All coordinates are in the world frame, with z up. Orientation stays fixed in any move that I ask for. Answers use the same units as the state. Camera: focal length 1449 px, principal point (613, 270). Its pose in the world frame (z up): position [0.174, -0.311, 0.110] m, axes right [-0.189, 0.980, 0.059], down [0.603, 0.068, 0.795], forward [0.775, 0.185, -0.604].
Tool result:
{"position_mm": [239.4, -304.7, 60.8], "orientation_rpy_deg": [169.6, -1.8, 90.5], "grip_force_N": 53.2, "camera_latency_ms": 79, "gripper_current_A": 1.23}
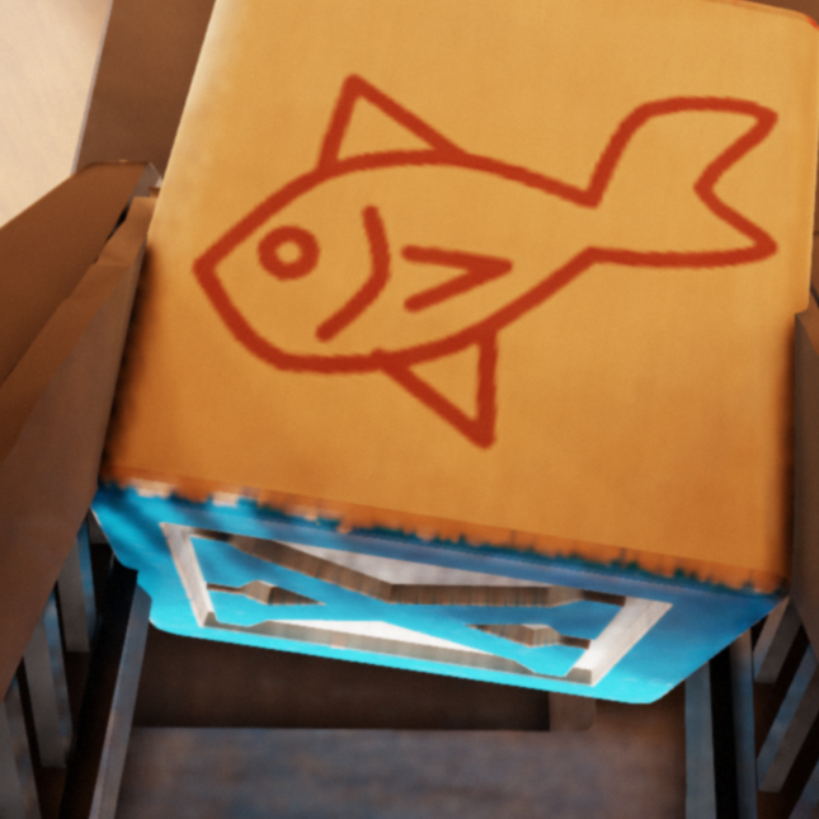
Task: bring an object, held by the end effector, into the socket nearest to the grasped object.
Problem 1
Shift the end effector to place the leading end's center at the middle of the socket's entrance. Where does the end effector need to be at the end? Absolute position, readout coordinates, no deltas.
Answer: [249.2, -309.9, 60.6]
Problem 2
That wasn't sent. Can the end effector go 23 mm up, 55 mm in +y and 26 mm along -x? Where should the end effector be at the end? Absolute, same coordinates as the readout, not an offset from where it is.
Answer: [213.4, -249.7, 83.8]
